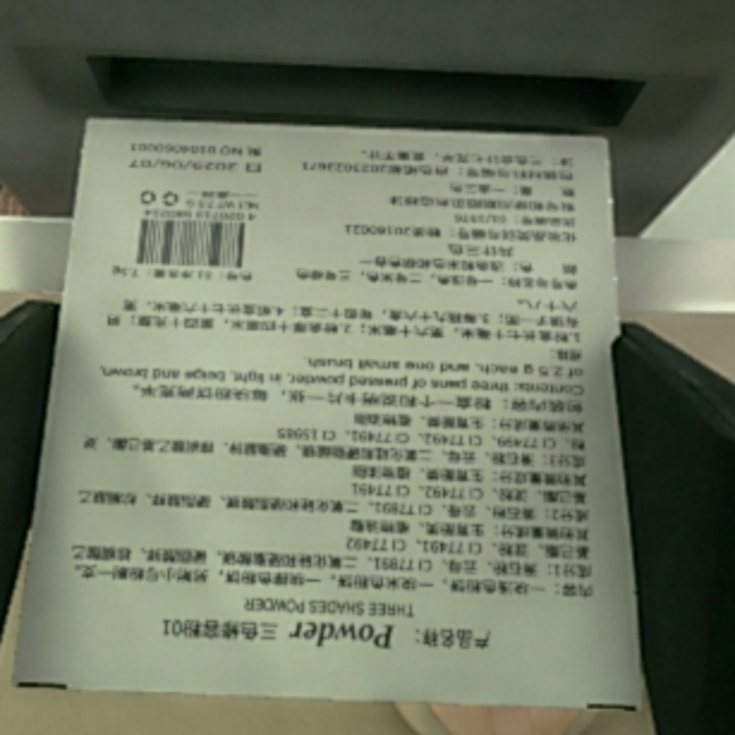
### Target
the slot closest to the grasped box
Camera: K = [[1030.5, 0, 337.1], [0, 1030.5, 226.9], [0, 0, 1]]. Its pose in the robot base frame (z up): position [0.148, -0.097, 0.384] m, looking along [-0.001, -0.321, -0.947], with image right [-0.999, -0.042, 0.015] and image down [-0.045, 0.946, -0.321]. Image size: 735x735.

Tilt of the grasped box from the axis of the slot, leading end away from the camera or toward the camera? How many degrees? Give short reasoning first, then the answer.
If it were straight, the grasped box would be seen about 67° from end-on
It's seen about 65° from end-on
Its back end leans 67 - 65 = 2° toward the camera, so its leading end points away from the camera
Answer: away, 2°

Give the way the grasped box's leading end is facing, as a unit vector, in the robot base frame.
[0.01, -1.00, -0.03]

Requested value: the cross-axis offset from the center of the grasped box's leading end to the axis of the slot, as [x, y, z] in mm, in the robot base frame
[-2.2, 0.0, 10.8]

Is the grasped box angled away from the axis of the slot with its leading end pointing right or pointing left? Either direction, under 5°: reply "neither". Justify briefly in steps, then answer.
Leading end at (346, 147)
50 mm back along its center line: (334, 478)
If it were straight, that would be at (331, 479)
The difference has a component of 2.5 px right
At about 7.24 px/mm, that's 2.5 / 7.24 = 0.3 mm
Its back end leans asin(0.3 / 50) = 0° that way
Answer: neither

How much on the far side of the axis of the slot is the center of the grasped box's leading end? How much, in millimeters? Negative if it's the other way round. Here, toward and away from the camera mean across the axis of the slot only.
+10.8

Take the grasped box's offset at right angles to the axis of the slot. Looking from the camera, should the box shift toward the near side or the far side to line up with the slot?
Near side

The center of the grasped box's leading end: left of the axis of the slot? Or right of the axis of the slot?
left

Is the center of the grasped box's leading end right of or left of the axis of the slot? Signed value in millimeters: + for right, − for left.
-2.3

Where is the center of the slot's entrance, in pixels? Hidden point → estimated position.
(363, 93)

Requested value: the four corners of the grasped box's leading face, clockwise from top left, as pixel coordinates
(85, 116), (609, 135), (585, 175), (105, 158)

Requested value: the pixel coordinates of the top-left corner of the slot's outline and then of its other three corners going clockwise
(83, 54), (648, 80), (617, 127), (106, 104)

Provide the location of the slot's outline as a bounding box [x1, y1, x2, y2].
[83, 54, 648, 127]

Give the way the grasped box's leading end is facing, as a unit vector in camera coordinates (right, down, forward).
[0.04, -0.94, 0.35]

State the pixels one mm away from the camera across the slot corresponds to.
3.1

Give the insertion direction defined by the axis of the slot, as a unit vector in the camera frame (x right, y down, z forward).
[0.04, -0.95, 0.32]

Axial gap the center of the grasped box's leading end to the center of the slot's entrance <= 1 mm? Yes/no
no

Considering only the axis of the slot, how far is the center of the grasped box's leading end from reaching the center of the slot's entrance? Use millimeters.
4.1 mm

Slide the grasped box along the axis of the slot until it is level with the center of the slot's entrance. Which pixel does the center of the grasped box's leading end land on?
(347, 123)

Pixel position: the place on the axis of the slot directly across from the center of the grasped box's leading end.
(362, 118)

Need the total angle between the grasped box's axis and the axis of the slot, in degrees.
2°
